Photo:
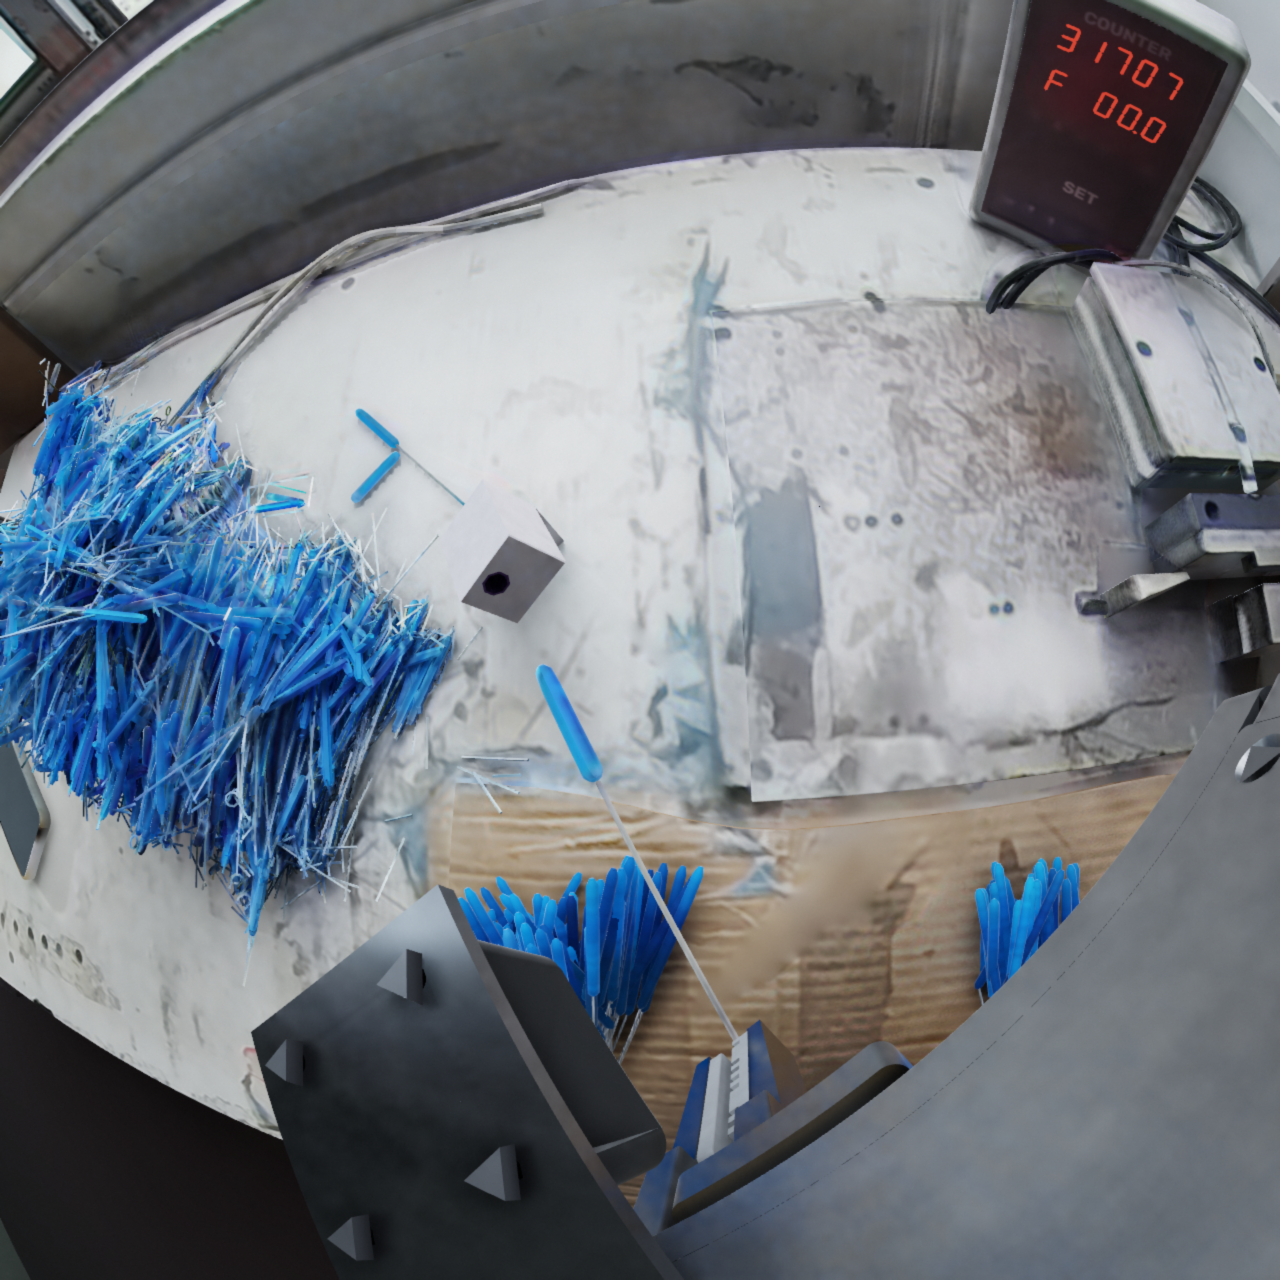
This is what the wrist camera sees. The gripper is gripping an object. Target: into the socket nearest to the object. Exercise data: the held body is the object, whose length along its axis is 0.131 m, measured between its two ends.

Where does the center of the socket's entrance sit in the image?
x=496, y=583

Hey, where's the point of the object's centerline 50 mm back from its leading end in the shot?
x=604, y=796

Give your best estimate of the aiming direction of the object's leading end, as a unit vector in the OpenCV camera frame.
[-0.42, -0.65, 0.63]

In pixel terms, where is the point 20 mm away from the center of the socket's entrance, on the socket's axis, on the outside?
x=511, y=619

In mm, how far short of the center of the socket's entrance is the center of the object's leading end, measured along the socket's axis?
40.2 mm

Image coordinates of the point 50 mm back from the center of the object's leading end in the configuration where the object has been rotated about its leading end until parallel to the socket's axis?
x=601, y=797

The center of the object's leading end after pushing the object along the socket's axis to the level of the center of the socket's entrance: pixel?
x=507, y=589

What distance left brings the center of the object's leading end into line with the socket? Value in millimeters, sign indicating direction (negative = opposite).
+2.7

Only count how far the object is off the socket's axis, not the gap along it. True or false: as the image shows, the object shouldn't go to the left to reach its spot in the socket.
False

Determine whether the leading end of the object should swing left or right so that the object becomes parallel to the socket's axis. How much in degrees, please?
right, 1.0°

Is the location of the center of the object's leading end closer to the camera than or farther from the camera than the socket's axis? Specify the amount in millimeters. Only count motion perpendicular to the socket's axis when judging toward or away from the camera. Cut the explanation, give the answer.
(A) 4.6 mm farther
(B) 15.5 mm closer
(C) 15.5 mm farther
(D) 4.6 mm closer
A

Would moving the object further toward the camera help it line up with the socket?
Yes
